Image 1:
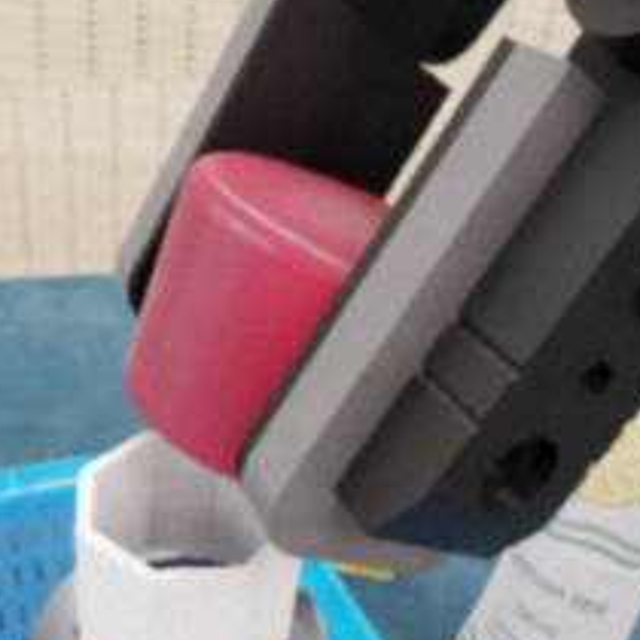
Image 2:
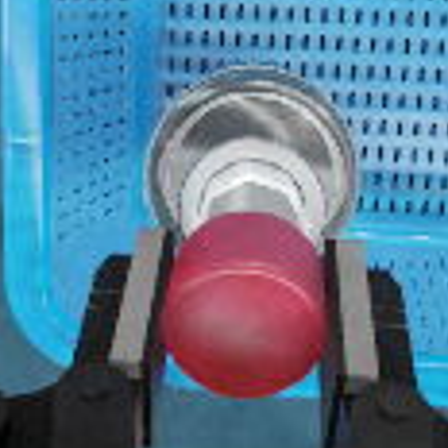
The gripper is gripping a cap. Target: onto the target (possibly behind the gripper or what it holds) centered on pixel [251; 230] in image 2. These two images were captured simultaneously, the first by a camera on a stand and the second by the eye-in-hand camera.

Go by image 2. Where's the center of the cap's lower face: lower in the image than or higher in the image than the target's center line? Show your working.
Leading end at [248, 278], target at [251, 230]
Gap along the axis ≈ 9.9 mm
Pushed straight on, it lands at [248, 265]
Its miss has a component of 35.1 px toward the bottom of the picture
Scale that way ≈ 4.7 px/mm
Offset = 35.1 / 4.7 = 7.5 mm
So: lower

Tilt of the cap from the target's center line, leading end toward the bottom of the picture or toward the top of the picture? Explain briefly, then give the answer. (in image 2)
Leading end at [248, 278]
20 mm back along its center line: [243, 333]
If it were straight, that would be at [247, 306]
The difference has a component of 28.0 px toward the bottom of the picture
At about 5.41 px/mm, that's 28.0 / 5.41 = 5.2 mm
Its back end leans asin(5.2 / 20) = 15° that way, so its leading end points toward the top of the picture
So: up

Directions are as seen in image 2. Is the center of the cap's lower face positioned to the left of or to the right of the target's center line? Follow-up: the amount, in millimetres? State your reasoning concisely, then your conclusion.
Leading end at [248, 278], target at [251, 230]
Gap along the axis ≈ 9.9 mm
Pushed straight on, it lands at [248, 265]
Its miss has a component of 2.8 px left
Scale that way ≈ 4.84 px/mm
Offset = 2.8 / 4.84 = 0.6 mm
So: 0.6 mm left

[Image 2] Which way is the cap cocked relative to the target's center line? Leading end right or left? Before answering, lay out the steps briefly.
Leading end at [248, 278]
20 mm back along its center line: [243, 333]
If it were straight, that would be at [247, 306]
The difference has a component of 3.4 px left
At about 5.66 px/mm, that's 3.4 / 5.66 = 0.6 mm
Its back end leans asin(0.6 / 20) = 2° that way, so its leading end points right
So: right
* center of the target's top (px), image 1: [192, 496]
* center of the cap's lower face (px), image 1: [270, 407]
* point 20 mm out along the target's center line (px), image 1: [204, 325]
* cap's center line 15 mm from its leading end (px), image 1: [326, 273]
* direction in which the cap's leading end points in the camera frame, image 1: [-0.37, 0.83, 0.42]
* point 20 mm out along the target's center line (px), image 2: [251, 252]
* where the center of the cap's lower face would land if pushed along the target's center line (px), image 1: [260, 484]

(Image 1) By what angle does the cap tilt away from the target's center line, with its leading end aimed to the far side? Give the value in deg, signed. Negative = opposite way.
-5

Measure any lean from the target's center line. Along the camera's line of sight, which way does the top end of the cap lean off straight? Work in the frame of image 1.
Away from the camera

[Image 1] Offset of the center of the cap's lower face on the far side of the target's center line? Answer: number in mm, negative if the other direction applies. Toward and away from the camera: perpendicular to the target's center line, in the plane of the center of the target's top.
2.9
